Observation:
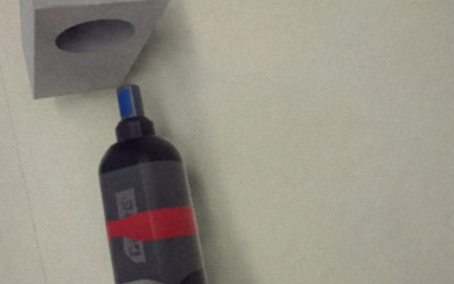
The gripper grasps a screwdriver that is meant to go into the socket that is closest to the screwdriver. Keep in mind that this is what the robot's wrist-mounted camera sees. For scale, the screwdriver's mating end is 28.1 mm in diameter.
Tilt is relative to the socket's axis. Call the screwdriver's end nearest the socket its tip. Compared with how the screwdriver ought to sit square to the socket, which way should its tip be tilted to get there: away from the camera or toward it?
Toward it

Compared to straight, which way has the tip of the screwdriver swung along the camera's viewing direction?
Away from the camera

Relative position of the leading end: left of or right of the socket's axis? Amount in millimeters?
right, 8.1 mm

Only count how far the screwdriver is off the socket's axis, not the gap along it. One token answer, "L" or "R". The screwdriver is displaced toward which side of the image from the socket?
R

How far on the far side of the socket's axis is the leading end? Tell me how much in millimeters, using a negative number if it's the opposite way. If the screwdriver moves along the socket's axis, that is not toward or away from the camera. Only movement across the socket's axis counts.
+9.9
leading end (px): (128, 89)
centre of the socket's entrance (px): (96, 37)
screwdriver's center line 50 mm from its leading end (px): (148, 205)
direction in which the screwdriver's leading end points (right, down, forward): [-0.18, -0.96, 0.21]
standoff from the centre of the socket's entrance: 21.0 mm
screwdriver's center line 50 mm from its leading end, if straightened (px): (154, 205)
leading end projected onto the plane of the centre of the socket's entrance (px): (117, 42)
